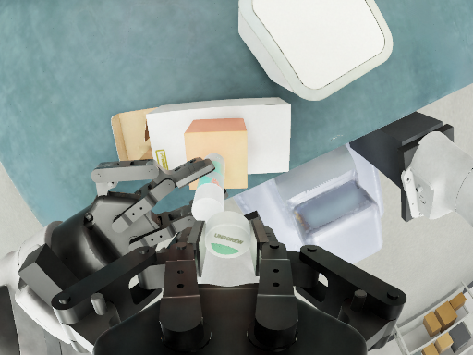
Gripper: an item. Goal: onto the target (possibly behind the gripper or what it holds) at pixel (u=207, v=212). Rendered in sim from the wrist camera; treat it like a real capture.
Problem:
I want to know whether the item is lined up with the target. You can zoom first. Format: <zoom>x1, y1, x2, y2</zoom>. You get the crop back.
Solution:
<zoom>160, 180, 280, 300</zoom>
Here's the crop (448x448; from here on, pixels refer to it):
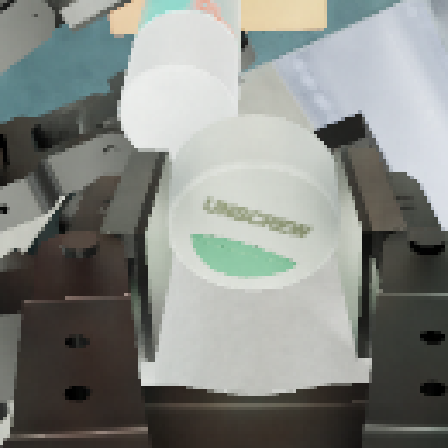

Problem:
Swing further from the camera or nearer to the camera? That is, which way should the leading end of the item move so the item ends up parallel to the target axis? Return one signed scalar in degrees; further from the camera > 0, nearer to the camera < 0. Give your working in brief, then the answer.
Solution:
Leading end at [253, 182]
10 mm back along its center line: [254, 217]
If it were straight, that would be at [253, 217]
The difference has a component of 0.4 px further from the camera
At about 4.2 px/mm, that's 0.4 / 4.2 = 0.1 mm
Its rear end leans asin(0.1 / 10) = 1° that way, so its leading end points nearer to the camera
Final answer: 1

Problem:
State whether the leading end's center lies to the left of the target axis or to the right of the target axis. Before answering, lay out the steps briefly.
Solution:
Leading end at [253, 182], target at [177, 118]
Gap along the axis ≈ 17.9 mm
Pushed straight on, it lands at [254, 128]
Its miss has a component of 77.2 px to the right
Scale that way ≈ 4.91 px/mm
Offset = 77.2 / 4.91 = 15.7 mm
Final answer: Right
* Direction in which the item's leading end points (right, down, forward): [-0.04, -0.45, 0.89]
